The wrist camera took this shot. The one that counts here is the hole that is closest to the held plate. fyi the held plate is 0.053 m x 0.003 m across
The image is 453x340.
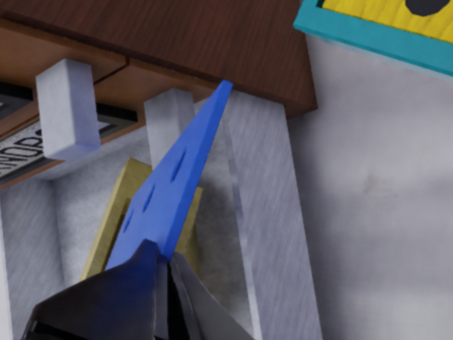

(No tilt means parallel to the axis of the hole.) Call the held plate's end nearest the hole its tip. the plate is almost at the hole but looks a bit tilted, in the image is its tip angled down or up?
its tip is angled up.
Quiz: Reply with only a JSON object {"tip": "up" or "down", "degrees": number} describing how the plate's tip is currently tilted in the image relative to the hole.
{"tip": "up", "degrees": 12}
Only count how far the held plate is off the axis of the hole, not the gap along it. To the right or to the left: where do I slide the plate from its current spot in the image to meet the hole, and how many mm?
To the right, 3.0 mm
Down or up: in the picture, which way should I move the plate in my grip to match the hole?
up
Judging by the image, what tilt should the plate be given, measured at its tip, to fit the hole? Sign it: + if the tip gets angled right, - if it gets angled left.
-5°
